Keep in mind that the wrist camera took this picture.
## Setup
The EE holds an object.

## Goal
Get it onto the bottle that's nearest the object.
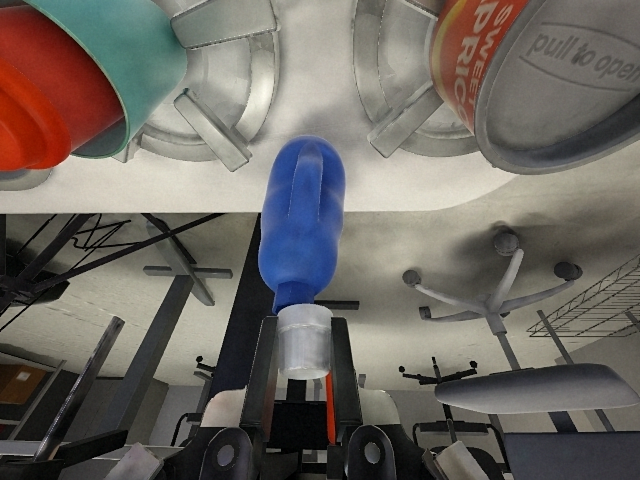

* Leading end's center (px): [305, 315]
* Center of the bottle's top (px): [292, 312]
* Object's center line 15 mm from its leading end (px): [304, 351]
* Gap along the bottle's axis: 3.4 mm
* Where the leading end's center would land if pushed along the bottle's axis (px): [305, 308]
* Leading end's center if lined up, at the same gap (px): [291, 319]

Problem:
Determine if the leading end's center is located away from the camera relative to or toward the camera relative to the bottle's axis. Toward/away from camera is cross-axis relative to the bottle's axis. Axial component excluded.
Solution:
Toward

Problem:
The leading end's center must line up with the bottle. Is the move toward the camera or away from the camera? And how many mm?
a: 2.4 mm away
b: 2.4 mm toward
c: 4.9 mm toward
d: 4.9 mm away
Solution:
d
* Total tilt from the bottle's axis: 3 degrees
